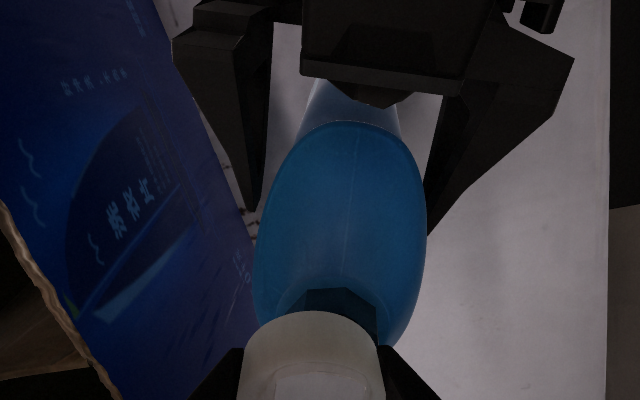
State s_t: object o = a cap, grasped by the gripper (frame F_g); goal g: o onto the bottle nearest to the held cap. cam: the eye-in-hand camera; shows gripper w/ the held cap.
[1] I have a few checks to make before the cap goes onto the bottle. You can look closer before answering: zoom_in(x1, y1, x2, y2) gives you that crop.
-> zoom_in(160, 170, 390, 400)
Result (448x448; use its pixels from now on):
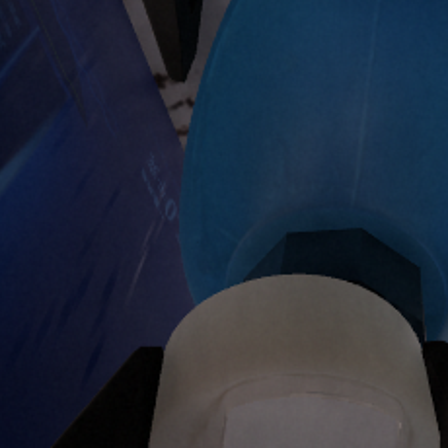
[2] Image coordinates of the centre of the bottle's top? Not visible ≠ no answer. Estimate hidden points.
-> (331, 357)
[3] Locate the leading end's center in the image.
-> (292, 375)
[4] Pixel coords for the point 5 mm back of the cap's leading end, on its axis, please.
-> (293, 409)
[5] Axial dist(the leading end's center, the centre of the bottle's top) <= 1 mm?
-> No
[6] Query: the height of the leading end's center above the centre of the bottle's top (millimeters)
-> 8 mm
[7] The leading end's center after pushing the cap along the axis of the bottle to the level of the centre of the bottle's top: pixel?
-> (298, 326)
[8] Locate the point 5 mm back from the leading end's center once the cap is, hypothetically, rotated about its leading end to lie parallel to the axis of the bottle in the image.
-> (288, 408)
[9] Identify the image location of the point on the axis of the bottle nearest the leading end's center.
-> (328, 408)
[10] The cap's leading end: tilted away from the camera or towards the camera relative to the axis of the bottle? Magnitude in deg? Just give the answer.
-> Towards, 1 degree
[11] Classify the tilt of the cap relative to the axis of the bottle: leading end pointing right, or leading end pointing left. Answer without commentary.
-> Left
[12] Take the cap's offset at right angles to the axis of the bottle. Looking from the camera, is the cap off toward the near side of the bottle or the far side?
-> Near side
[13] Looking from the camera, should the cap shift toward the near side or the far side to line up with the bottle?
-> Far side
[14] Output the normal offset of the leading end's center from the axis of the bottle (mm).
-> 6 mm
